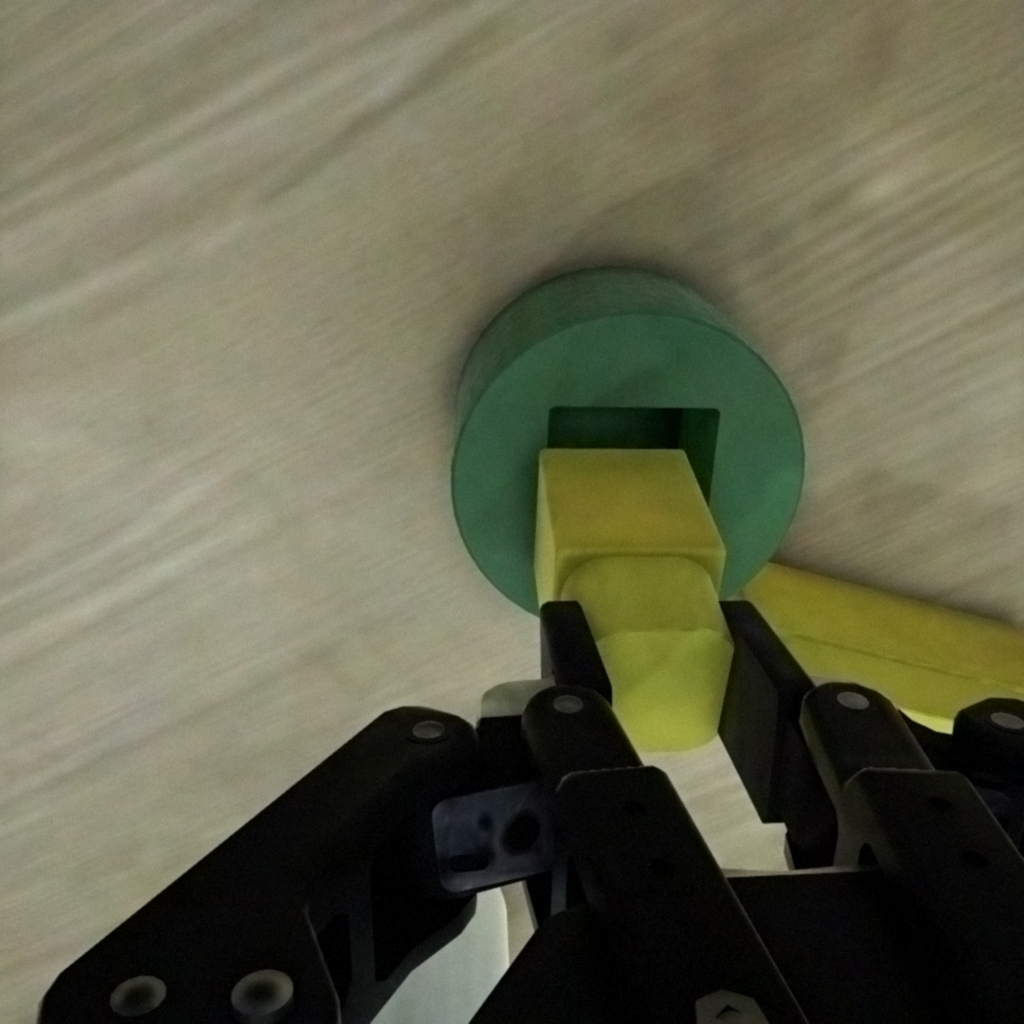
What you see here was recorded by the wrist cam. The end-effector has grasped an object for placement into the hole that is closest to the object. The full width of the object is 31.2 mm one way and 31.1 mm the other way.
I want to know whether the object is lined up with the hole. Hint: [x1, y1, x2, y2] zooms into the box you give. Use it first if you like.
[330, 350, 790, 810]
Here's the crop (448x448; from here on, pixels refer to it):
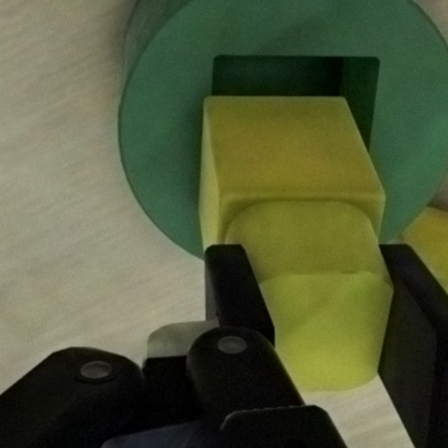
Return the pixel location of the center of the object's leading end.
(269,156)
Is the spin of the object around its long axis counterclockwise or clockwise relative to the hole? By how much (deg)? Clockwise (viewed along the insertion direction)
0 degrees
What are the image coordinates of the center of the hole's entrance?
(290,132)
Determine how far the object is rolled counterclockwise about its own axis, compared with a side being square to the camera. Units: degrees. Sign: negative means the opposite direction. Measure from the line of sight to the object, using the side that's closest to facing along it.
-17
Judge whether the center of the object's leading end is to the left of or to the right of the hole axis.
left
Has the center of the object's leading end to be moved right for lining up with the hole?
yes
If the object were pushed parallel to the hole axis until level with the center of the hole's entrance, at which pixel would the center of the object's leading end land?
(268,150)
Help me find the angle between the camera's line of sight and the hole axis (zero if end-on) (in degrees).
26 degrees
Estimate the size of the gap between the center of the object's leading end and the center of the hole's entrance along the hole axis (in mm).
3 mm
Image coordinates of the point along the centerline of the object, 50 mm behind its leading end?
(306,302)
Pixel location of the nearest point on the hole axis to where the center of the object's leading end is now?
(292,137)
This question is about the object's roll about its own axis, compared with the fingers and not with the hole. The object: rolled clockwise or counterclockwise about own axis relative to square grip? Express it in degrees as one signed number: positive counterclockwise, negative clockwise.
0
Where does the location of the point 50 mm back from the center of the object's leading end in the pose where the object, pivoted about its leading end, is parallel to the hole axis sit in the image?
(304,279)
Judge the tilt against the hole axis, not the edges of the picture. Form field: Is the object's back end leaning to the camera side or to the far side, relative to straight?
The back end leans 6° to the far side.
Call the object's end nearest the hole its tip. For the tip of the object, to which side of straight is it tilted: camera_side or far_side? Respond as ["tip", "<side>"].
["tip", "camera_side"]
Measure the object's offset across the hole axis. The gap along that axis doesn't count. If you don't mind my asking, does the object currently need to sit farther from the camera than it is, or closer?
closer
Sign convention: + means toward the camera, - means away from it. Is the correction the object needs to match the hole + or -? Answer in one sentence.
The correction is +.
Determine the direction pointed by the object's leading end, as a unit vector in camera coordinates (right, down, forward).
[-0.05, -0.53, 0.84]
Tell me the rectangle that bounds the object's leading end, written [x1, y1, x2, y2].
[198, 95, 346, 212]
